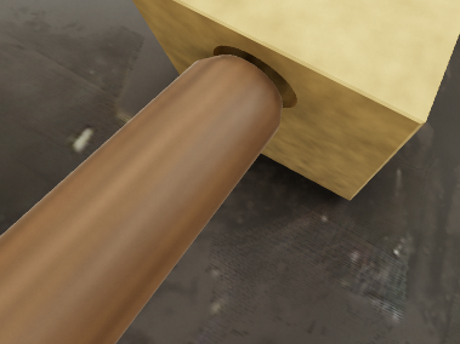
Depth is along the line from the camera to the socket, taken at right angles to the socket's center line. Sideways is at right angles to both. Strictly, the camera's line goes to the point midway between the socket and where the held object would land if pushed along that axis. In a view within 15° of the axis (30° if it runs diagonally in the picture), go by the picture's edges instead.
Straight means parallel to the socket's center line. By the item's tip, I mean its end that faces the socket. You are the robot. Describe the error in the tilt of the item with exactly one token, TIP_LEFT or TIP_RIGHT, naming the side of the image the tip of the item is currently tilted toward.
TIP_RIGHT

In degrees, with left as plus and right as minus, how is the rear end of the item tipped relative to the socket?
+5°

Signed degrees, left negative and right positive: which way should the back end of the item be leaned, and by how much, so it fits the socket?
+5°

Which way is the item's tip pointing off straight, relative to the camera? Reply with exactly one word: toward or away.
away

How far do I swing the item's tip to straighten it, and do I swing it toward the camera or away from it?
7°, toward the camera

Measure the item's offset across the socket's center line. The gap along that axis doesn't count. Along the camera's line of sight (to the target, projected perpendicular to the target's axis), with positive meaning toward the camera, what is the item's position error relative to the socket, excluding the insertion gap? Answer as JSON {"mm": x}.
{"mm": 5.0}

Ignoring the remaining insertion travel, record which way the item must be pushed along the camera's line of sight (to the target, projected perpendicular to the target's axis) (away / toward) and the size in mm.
Away, 5.0 mm

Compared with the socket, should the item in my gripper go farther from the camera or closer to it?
It should go farther from the camera.
